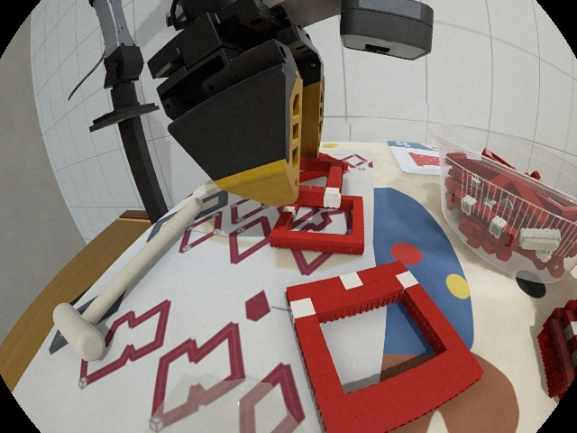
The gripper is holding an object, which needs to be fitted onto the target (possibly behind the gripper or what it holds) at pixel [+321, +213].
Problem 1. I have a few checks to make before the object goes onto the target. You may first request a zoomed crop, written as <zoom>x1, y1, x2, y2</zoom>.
<zoom>170, 120, 370, 320</zoom>
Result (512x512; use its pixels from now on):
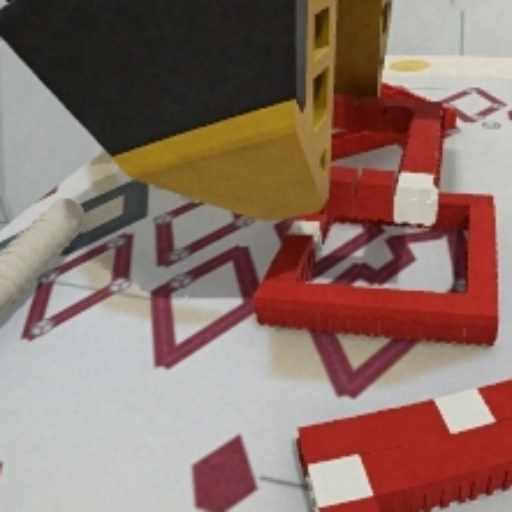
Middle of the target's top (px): (389, 239)
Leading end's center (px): (326, 158)
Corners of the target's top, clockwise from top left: (312, 186), (494, 194), (499, 316), (250, 297)
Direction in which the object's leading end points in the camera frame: [0.04, 0.84, 0.54]
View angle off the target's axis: 59°
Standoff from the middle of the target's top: 18 mm
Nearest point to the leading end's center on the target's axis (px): (387, 174)
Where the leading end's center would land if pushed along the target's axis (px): (331, 220)

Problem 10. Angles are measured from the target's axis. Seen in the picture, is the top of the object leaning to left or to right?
right

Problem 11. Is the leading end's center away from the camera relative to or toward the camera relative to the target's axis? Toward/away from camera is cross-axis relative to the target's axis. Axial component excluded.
Away

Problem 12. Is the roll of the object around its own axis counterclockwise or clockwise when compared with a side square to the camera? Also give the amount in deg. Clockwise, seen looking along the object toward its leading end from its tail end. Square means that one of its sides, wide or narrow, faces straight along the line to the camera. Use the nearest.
14° clockwise
